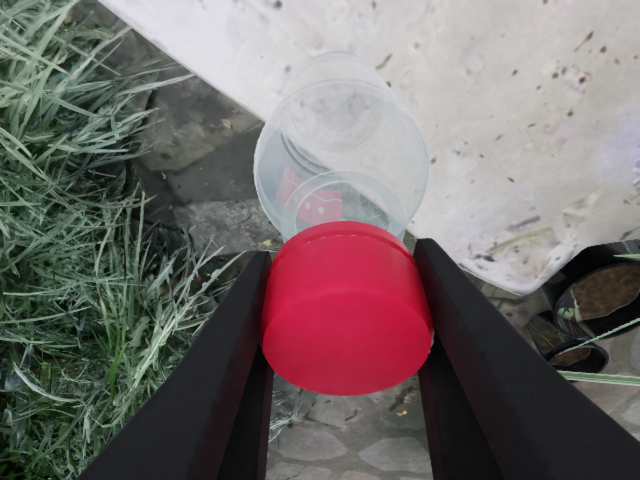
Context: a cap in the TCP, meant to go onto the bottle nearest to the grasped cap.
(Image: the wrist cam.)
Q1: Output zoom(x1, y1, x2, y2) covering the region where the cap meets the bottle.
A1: zoom(240, 190, 450, 400)
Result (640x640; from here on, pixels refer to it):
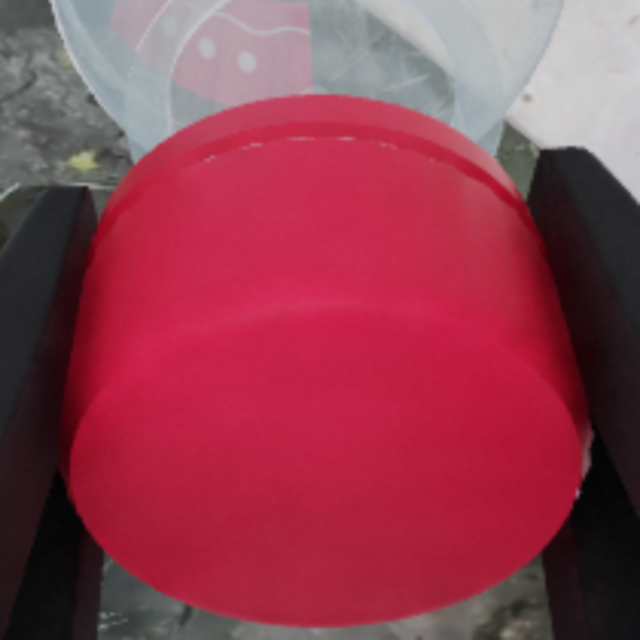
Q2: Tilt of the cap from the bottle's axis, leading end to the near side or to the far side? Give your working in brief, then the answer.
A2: If it were straight, the cap would be seen about 39° from end-on
It's seen about 43° from end-on
Its tail end leans 43 - 39 = 4° to the far side, so its leading end points to the near side
=> Near side
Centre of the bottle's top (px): [317, 230]
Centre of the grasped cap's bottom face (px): [312, 280]
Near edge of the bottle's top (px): [311, 82]
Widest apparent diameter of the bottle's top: 335 px
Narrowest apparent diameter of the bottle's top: 271 px
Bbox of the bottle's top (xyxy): [152, 83, 487, 354]
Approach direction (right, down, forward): [0.03, -0.53, 0.85]
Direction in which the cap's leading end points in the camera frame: [0.02, -0.58, 0.81]
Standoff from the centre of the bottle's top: 4.8 mm
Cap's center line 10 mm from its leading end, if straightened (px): [316, 379]
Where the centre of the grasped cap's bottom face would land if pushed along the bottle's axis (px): [311, 240]
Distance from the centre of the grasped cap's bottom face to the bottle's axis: 1.0 mm
